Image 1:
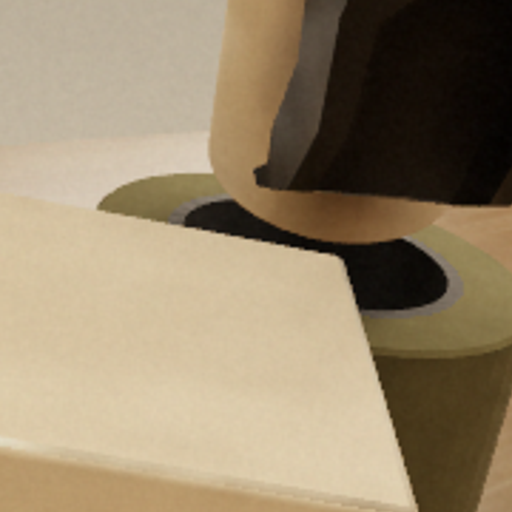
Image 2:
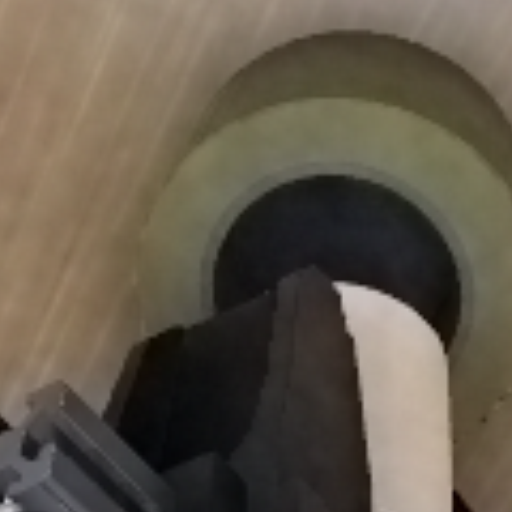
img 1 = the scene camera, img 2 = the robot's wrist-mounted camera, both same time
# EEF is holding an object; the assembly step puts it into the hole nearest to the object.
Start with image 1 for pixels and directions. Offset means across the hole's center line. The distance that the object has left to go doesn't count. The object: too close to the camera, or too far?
Too close
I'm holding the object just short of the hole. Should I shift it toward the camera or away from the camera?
I should shift it away from the camera.
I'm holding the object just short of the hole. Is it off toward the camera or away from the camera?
It's off toward the camera.
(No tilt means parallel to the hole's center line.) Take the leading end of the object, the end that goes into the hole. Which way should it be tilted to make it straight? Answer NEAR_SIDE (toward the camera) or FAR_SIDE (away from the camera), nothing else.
NEAR_SIDE
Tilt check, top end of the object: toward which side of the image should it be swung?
Right
